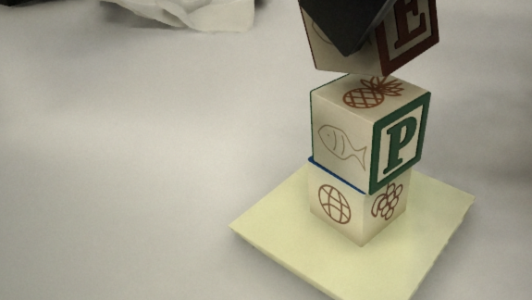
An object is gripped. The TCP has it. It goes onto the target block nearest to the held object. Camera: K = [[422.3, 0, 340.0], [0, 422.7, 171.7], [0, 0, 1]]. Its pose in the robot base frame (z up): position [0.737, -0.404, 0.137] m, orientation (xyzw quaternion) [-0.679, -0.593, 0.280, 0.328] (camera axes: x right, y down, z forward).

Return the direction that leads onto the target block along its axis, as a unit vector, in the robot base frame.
[0.00, 0.00, -1.00]
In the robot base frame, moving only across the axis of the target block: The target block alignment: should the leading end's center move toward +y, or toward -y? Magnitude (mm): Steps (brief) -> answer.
Move to the right ≈ -1.4 mm, along [0.23, 0.97, 0.00]
Move further from the camera ≈ -3.4 mm, along [-0.97, 0.23, 0.00]
y: -1.4 × 0.97 + -3.4 × 0.23 = -2.1 mm
Final answer: 2.1 mm -y
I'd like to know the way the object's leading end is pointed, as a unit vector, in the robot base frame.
[0.14, 0.21, -0.97]
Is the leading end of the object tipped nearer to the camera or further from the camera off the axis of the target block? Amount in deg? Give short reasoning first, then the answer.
If it were straight, the object would be seen about 67° from end-on
It's seen about 72° from end-on
Its rear end leans 72 - 67 = 5° further from the camera, so its leading end points nearer to the camera
Final answer: 5° nearer
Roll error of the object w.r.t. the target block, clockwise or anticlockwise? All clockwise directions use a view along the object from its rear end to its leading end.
Anticlockwise
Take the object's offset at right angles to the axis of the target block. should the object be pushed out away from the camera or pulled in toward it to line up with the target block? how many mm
pulled in toward the camera, 3.4 mm
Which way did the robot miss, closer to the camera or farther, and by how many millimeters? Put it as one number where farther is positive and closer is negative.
+3.4 mm
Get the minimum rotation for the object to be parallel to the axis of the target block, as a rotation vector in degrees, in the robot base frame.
[-12, 8, 0]
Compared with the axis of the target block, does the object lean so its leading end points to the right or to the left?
Right
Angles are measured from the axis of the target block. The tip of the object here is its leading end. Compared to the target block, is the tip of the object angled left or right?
Right.
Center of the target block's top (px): (370, 90)
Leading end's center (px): (376, 56)
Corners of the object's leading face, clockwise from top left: (315, 70), (370, 39), (440, 42), (384, 78)
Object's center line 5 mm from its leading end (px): (374, 41)
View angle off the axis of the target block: 62°
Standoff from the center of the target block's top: 10.9 mm
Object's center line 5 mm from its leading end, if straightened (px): (377, 41)
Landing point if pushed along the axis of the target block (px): (374, 86)
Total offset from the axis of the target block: 3.7 mm
